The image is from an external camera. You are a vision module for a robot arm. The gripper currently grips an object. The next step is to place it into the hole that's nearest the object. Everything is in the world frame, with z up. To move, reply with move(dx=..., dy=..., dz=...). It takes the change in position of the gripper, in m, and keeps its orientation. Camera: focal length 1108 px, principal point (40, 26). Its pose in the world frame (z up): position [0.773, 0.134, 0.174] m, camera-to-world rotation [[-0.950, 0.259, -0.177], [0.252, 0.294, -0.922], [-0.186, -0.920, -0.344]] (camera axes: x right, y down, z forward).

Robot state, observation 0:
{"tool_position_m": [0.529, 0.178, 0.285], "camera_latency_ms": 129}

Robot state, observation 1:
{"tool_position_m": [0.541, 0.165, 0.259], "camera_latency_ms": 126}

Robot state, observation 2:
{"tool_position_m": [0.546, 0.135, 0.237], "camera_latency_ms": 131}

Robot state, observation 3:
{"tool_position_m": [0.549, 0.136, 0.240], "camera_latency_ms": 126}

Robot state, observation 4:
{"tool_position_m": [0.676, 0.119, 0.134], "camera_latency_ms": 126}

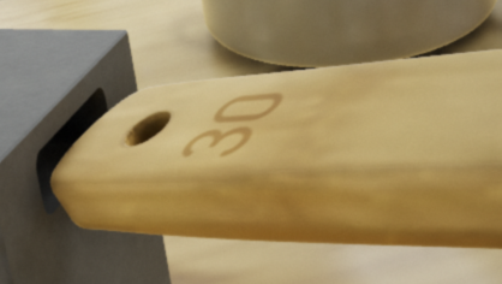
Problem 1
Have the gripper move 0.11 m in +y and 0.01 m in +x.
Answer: move(dx=0.010, dy=0.110, dz=0.000)
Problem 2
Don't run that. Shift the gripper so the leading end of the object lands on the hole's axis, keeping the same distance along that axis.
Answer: move(dx=-0.001, dy=-0.001, dz=0.000)
